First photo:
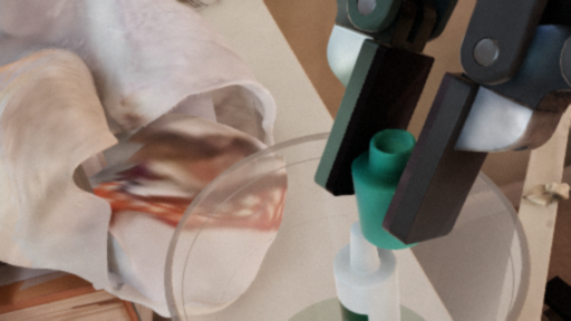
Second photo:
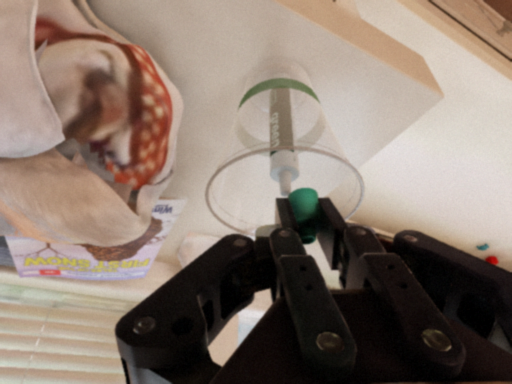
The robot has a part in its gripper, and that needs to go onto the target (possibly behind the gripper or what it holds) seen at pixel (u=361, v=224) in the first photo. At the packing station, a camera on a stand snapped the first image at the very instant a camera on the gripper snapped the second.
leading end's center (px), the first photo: (395, 225)
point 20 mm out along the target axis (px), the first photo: (356, 167)
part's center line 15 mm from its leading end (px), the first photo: (394, 181)
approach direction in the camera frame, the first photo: [0.13, 0.76, 0.64]
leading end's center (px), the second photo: (302, 196)
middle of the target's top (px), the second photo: (285, 195)
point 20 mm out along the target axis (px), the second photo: (287, 225)
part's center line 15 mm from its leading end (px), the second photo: (304, 219)
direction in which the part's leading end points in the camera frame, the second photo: [0.01, -0.81, 0.59]
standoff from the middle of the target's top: 2.9 mm
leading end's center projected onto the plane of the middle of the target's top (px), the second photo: (301, 192)
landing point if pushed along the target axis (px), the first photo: (395, 232)
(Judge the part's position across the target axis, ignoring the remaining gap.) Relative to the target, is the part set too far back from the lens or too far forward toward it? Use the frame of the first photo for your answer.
Too far forward toward the lens, 3.4 mm.
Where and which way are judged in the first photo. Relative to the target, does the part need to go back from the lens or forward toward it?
Back from the lens, 3.4 mm.
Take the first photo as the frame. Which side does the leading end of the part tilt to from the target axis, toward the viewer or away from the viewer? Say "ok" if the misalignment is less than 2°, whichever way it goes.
ok
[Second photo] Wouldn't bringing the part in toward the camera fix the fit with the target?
No
